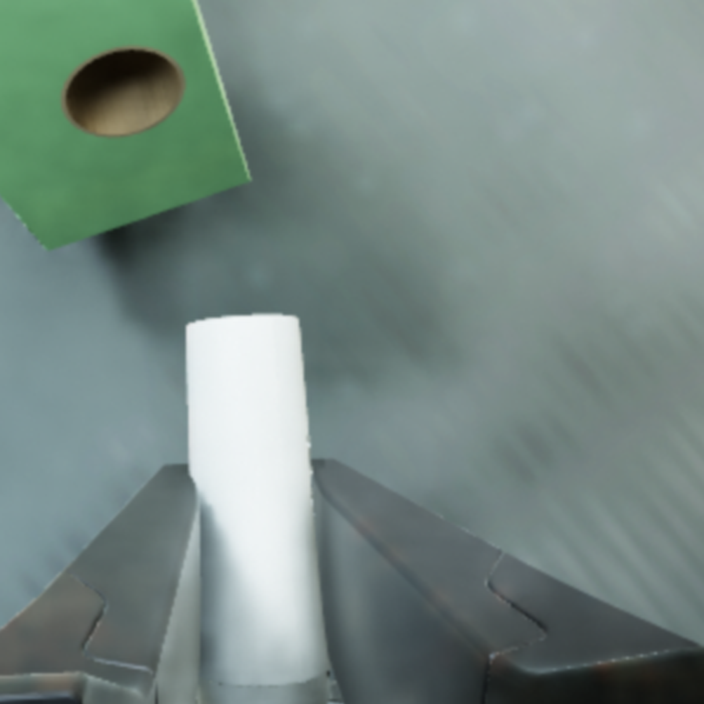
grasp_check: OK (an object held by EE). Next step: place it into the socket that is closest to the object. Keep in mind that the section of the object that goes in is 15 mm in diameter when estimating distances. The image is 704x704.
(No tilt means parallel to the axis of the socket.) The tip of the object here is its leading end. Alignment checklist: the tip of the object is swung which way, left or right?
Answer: right
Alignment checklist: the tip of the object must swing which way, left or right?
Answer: left
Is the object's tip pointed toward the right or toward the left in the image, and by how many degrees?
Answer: Toward the right, 11°
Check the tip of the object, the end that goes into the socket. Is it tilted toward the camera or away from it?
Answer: Toward the camera
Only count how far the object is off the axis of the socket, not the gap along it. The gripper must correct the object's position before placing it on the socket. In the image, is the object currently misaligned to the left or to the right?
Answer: To the right
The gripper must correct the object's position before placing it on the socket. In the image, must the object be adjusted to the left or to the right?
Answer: To the left
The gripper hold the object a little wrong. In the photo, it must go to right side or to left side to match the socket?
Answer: Left side
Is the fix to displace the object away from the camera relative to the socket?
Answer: No
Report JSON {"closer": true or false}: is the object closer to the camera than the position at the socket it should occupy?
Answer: {"closer": false}
